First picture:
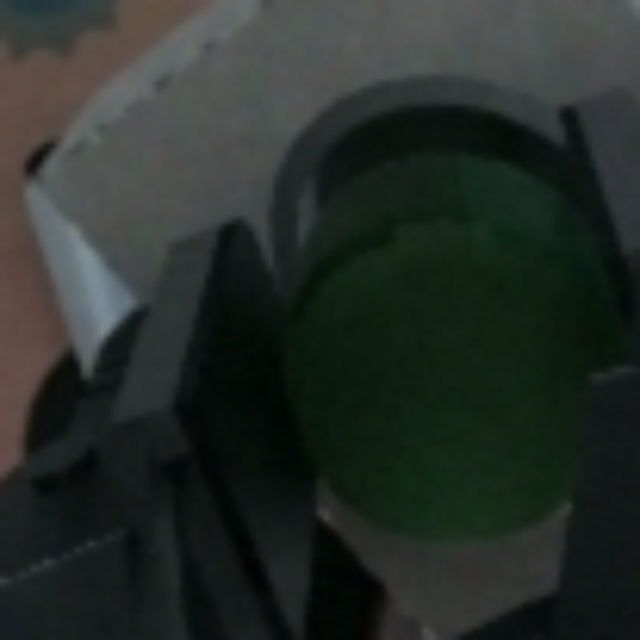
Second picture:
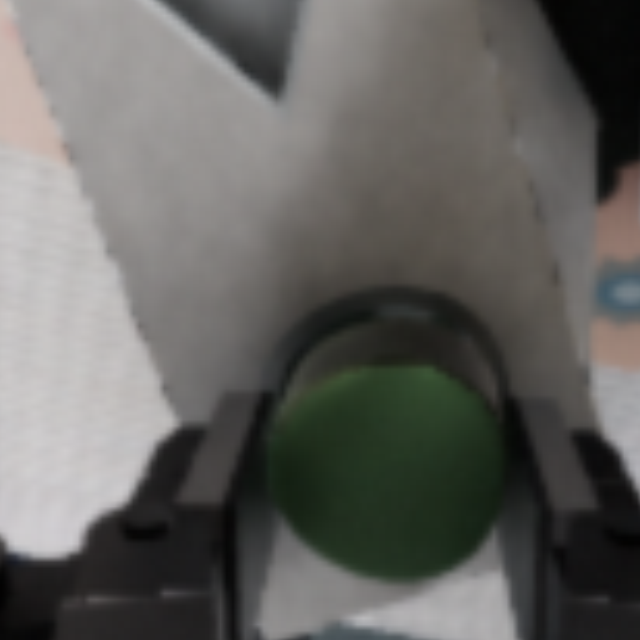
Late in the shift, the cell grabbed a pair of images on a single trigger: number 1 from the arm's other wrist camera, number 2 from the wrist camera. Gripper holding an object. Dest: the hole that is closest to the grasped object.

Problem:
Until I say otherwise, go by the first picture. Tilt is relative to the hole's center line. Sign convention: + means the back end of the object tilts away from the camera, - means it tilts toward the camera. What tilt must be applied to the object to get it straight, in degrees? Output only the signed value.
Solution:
+3.5

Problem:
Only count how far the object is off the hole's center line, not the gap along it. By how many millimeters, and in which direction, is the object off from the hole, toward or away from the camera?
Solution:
1.7 mm away from the camera

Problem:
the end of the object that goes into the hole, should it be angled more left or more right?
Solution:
right
